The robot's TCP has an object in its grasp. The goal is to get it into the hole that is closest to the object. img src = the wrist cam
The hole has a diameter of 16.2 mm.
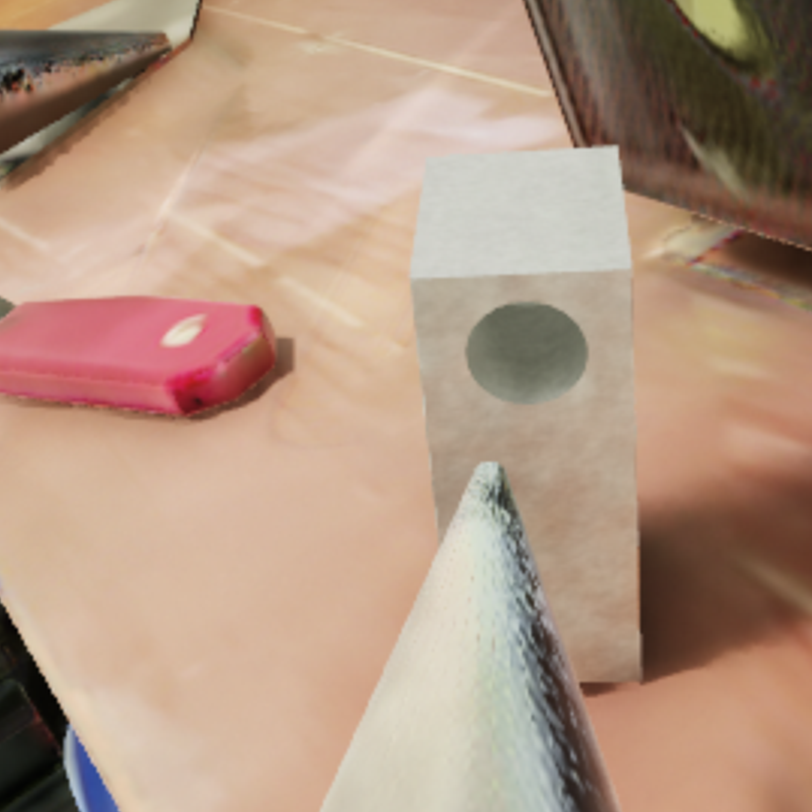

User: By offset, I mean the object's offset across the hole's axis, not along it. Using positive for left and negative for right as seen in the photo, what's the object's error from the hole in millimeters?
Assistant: +4.3 mm
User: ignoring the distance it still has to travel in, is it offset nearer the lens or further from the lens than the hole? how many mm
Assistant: further from the lens, 4.3 mm
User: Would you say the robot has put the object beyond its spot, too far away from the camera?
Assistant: Yes
